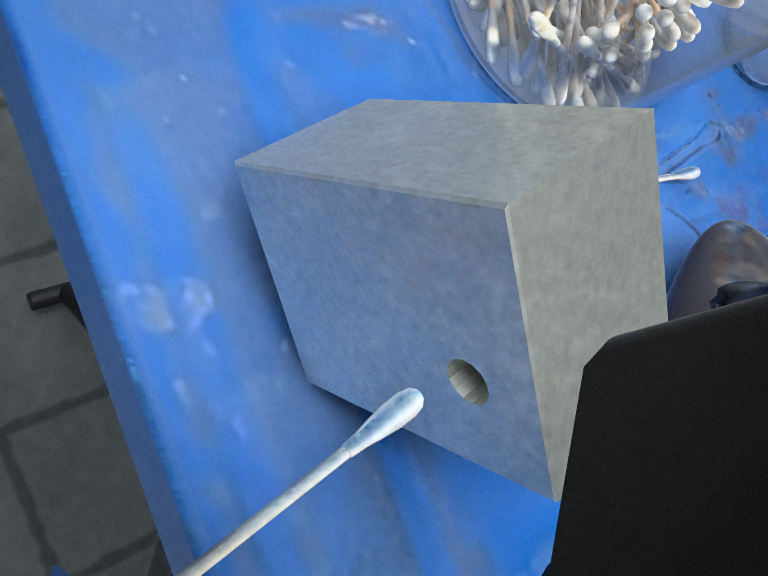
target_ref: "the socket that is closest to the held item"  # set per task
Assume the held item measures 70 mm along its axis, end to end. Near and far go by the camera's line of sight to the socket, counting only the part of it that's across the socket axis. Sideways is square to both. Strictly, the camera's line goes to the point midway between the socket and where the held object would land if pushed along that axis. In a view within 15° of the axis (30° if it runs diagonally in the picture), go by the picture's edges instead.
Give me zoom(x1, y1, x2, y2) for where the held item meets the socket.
zoom(260, 280, 550, 570)
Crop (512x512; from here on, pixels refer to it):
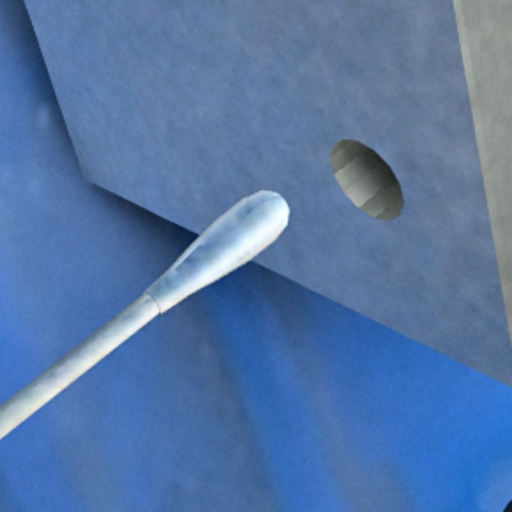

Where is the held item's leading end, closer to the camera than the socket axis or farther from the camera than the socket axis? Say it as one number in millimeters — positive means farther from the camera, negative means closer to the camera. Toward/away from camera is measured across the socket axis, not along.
-4.9

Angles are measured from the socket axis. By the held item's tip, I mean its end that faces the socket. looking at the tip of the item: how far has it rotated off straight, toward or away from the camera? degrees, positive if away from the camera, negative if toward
-4°

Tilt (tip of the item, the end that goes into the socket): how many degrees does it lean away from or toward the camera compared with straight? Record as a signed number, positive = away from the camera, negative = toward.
-4°

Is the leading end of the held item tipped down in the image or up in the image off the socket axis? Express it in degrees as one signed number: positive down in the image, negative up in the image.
0

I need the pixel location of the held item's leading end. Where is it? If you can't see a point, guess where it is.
(281, 201)

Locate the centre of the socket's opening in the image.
(366, 179)

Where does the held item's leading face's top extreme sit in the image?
(267, 183)

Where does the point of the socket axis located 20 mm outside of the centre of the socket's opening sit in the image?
(215, 302)

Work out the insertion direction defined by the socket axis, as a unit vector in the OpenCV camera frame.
[0.71, -0.47, 0.53]

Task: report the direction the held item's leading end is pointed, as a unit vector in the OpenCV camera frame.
[0.73, -0.49, 0.47]

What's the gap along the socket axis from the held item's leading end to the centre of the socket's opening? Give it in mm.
11.4 mm

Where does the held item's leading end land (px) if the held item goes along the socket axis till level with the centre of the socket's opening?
(367, 134)

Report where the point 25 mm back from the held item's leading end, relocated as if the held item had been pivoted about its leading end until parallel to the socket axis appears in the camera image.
(60, 375)
